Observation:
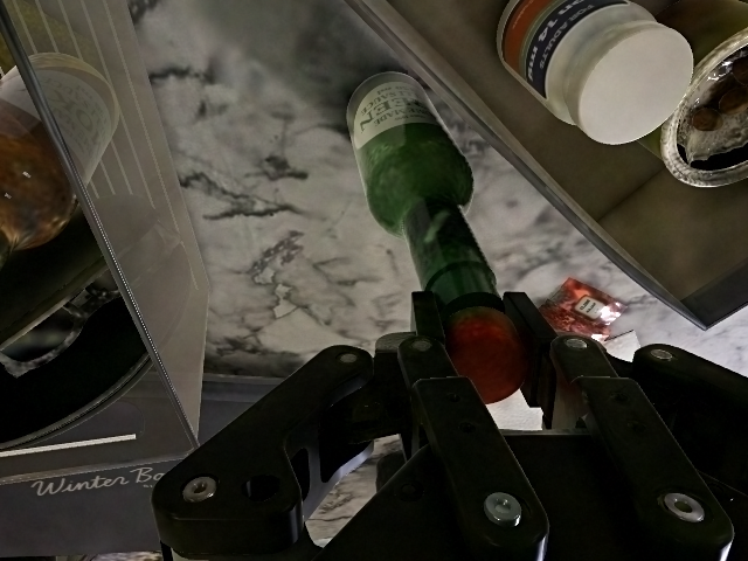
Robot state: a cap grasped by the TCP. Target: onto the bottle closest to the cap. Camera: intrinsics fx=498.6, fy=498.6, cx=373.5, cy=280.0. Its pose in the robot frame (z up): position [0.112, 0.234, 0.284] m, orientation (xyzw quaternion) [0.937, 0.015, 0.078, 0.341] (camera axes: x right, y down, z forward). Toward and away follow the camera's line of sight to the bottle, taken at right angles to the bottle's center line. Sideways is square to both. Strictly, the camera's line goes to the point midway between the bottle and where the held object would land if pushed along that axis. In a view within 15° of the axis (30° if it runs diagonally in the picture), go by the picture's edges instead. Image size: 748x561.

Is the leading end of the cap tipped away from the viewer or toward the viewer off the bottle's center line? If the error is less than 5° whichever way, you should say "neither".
away
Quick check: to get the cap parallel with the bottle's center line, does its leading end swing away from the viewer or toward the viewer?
toward
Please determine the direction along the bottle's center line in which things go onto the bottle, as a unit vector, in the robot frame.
[0.00, 0.00, -1.00]
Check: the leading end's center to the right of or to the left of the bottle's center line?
left
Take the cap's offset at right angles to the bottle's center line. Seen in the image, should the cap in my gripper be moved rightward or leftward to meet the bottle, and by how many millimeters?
Rightward, 1.7 mm
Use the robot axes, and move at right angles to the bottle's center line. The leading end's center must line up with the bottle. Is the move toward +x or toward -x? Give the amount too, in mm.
+x, 1.4 mm
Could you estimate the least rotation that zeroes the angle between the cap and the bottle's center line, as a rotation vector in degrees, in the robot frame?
[11, 8, 0]
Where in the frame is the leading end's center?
(475, 341)
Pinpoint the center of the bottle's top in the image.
(471, 318)
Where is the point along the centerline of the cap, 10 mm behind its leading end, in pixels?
(481, 361)
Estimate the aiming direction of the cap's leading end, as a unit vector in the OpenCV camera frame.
[-0.01, -0.48, 0.88]
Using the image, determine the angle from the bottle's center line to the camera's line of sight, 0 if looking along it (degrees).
48°
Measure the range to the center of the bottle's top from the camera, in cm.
16.5 cm
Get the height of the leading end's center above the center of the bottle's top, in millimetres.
9.4 mm
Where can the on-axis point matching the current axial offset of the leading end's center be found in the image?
(480, 339)
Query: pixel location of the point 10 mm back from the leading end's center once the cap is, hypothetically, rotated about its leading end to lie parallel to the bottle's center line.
(484, 366)
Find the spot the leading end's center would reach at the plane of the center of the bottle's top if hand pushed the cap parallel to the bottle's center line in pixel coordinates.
(466, 320)
